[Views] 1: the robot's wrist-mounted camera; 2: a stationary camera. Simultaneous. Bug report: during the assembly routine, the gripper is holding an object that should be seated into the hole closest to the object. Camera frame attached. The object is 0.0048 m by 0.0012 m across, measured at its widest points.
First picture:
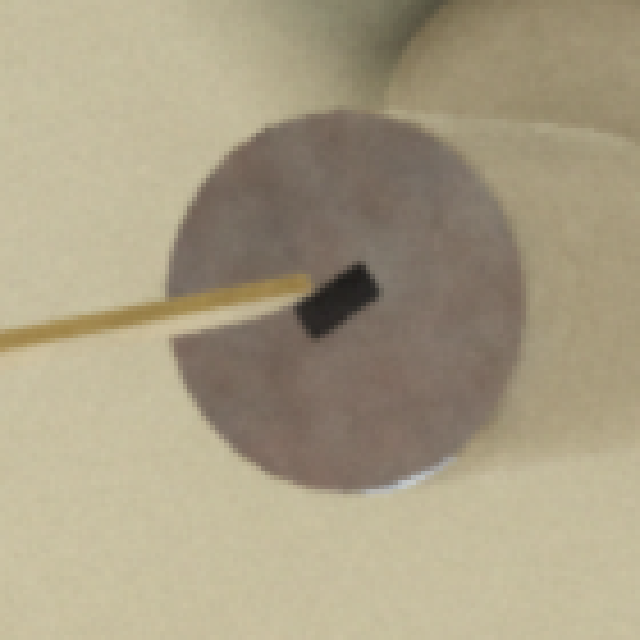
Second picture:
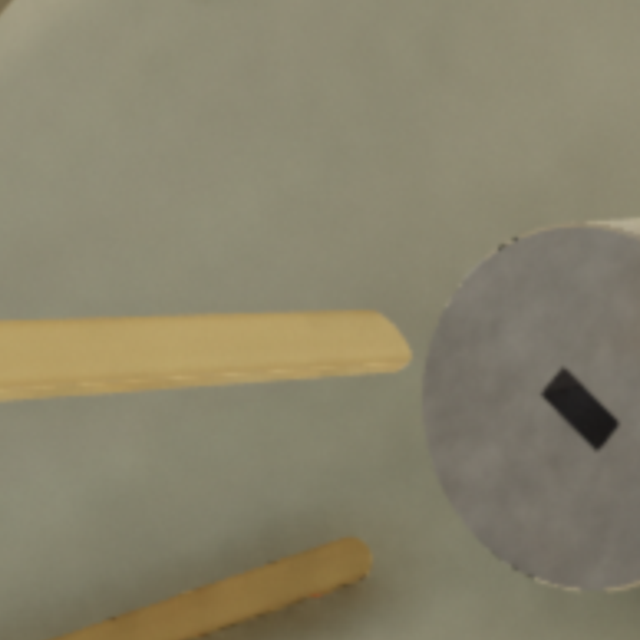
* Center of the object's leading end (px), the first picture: (290,294)
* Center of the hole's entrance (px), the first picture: (337,301)
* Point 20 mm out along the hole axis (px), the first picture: (212,305)
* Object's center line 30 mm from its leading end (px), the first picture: (77,336)
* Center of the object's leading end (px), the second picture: (396,340)
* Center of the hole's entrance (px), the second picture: (580,408)
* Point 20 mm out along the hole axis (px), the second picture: (452,434)
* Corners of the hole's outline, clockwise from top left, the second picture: (563,365), (620,424), (597,452), (540,394)
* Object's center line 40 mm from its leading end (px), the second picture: (74,356)
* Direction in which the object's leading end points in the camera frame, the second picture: [0.33, -0.03, 0.94]
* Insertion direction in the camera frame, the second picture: [0.39, -0.08, 0.92]
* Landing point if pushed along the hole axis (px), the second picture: (549,319)
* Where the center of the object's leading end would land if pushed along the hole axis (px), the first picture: (432,290)
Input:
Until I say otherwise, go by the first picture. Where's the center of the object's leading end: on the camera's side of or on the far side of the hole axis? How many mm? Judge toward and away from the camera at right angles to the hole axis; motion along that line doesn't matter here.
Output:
Camera's side, 7.5 mm
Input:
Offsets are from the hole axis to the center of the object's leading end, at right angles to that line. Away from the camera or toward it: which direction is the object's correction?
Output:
Away from the camera.
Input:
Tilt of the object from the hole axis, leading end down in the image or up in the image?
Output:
Up
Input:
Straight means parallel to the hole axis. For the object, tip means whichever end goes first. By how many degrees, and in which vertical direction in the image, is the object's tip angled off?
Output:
4° up
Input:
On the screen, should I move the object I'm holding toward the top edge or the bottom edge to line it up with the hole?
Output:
bottom
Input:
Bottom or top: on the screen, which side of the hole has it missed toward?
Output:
top
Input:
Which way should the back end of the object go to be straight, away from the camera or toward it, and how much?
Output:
Away from the camera, 2 degrees.
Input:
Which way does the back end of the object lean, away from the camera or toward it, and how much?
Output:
Toward the camera, 2 degrees.
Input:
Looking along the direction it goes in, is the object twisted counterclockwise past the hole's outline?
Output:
No.
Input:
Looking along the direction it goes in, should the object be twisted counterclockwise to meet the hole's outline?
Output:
Yes.
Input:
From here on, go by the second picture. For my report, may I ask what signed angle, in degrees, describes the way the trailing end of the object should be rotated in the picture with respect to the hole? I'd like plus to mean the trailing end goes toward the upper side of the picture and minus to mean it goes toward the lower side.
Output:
-2°
